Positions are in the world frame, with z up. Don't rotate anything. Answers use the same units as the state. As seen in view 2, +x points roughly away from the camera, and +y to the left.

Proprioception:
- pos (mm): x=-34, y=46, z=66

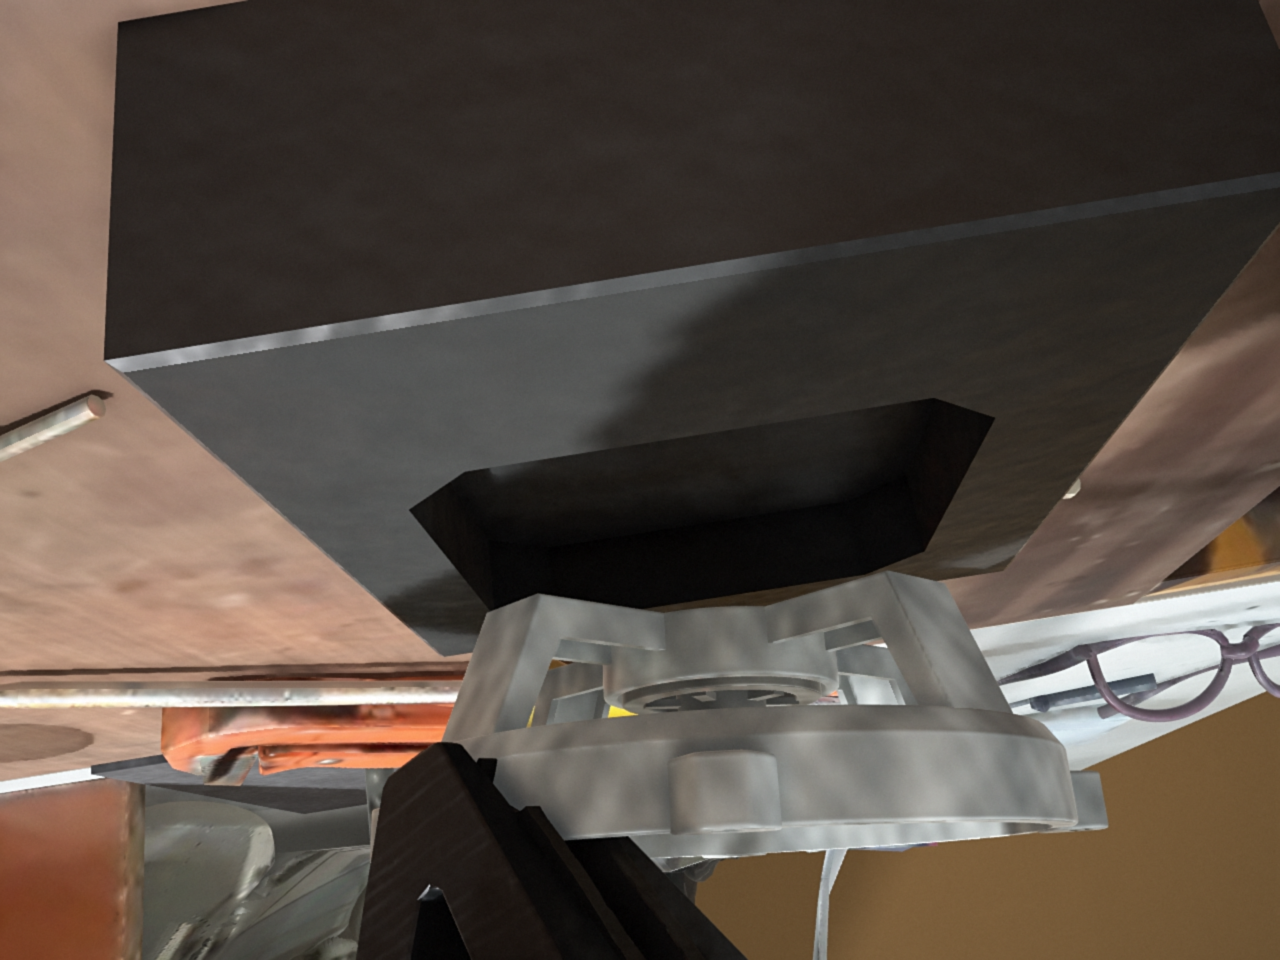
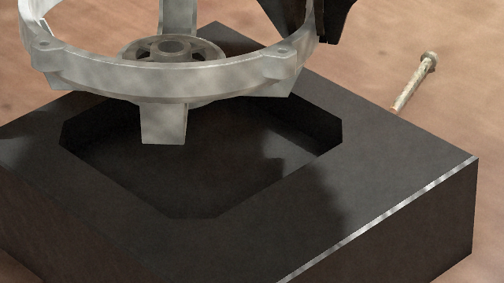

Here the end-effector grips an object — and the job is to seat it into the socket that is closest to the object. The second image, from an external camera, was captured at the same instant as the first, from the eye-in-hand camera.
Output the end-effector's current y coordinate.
46

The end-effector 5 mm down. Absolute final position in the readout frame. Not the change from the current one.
x=-34, y=46, z=61

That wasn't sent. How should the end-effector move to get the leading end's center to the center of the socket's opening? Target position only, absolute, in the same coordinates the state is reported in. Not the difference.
x=-44, y=37, z=55
